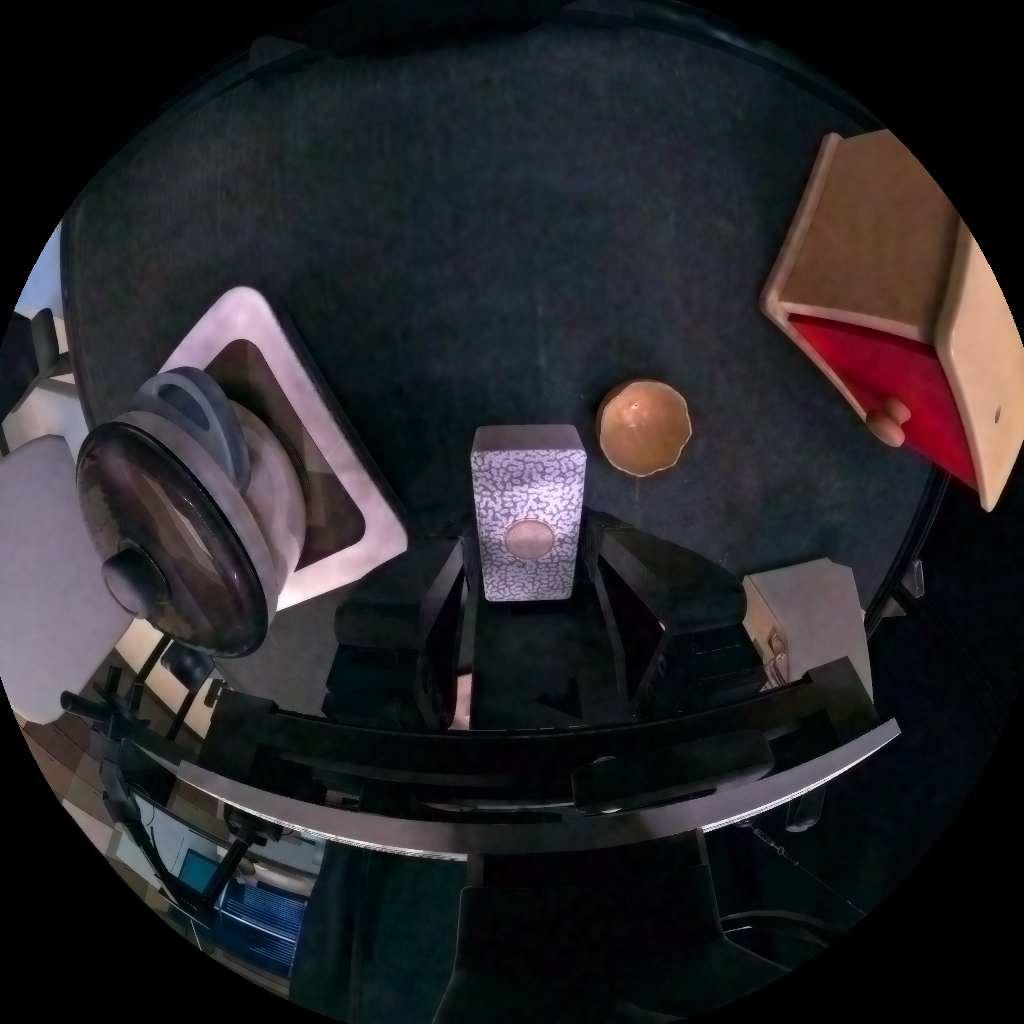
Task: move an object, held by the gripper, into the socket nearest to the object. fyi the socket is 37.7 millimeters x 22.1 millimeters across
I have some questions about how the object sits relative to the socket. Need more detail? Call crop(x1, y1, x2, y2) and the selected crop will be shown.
crop(370, 340, 680, 650)
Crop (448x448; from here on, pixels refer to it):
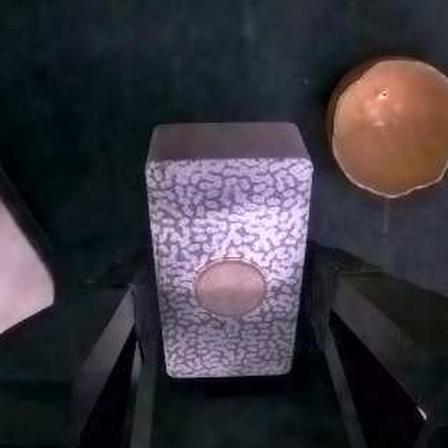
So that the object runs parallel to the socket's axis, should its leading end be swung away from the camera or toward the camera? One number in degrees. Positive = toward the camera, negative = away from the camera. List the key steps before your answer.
If it were straight, the object would be seen about 48° from end-on
It's seen about 42° from end-on
Its back end leans 48 - 42 = 6° toward the camera, so its leading end points away from the camera
Answer: 6
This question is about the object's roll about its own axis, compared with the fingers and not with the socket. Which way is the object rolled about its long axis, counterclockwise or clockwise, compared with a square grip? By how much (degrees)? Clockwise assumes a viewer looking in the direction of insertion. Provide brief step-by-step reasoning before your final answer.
Across its leading end, its midline runs from (169, 352) to (285, 349)
Square in the fingers, that would run from (169, 352) to (285, 349)
So it's rolled about 0°
Answer: 0°
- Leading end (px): (227, 351)
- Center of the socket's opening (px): (260, 370)
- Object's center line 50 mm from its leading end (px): (229, 214)
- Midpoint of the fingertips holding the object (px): (225, 251)
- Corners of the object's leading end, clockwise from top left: (170, 328), (281, 325), (289, 375), (168, 379)
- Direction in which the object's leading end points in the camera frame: [0.02, 0.80, 0.60]
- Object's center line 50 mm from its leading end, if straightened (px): (226, 204)
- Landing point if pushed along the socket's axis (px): (227, 371)
